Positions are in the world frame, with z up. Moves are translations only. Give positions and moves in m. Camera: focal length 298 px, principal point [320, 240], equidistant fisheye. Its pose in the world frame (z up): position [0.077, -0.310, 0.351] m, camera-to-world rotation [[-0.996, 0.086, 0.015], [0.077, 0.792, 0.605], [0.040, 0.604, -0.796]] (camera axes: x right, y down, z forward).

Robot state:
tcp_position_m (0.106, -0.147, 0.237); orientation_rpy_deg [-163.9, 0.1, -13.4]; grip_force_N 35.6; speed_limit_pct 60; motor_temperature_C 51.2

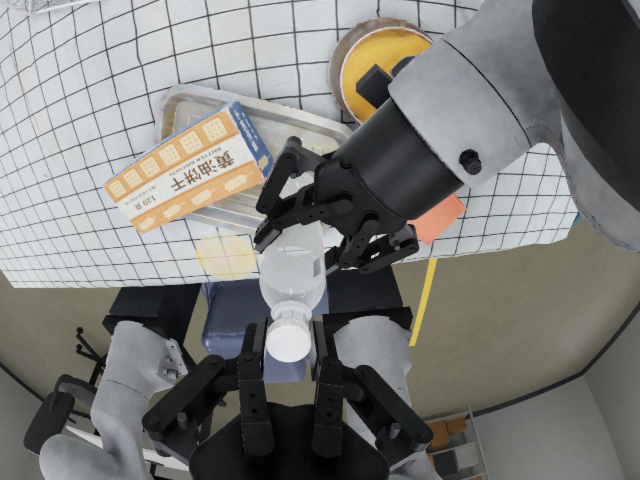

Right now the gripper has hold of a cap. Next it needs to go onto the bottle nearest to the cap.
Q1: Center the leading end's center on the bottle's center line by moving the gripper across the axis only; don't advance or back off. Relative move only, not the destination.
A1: (-0.001, 0.007, 0.000)
